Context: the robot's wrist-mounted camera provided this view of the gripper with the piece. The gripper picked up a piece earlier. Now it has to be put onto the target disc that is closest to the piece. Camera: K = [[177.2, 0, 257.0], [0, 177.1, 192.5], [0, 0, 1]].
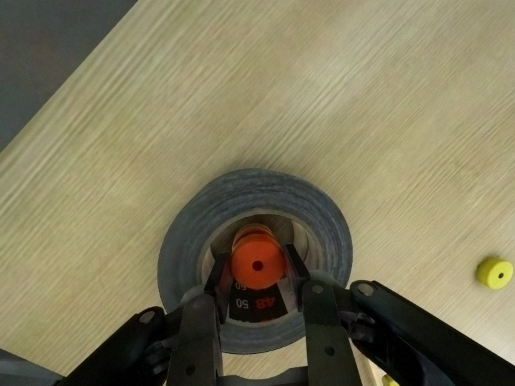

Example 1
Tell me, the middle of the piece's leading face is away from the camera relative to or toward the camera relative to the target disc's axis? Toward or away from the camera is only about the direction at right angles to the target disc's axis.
toward
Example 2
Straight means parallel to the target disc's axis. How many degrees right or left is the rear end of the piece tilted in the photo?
8° left.
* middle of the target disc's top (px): (255, 252)
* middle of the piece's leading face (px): (257, 257)
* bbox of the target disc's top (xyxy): [232, 231, 277, 273]
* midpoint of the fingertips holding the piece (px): (257, 258)
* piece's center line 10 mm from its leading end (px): (257, 265)
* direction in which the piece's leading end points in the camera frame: [-0.02, -0.19, 0.98]
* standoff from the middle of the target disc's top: 11.9 mm
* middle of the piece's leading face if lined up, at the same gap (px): (258, 261)
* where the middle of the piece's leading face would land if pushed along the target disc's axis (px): (254, 249)
